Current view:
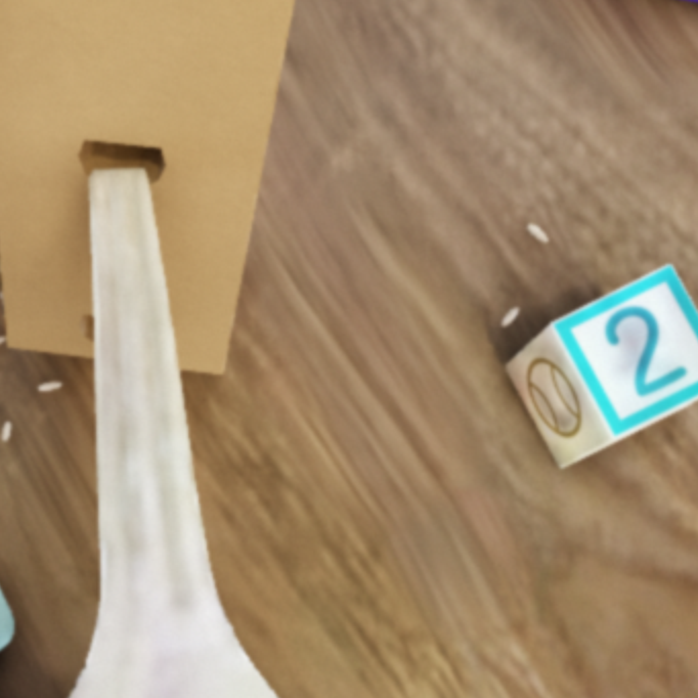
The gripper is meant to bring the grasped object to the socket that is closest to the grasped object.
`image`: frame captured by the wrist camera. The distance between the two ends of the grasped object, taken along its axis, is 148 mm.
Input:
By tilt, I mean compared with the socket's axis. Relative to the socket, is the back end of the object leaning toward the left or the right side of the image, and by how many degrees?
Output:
Toward the right side, 10.8 degrees
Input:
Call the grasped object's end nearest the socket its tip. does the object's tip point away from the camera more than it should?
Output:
yes
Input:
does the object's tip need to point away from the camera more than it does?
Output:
no
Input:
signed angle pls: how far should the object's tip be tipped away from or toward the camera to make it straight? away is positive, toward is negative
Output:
-9.2°
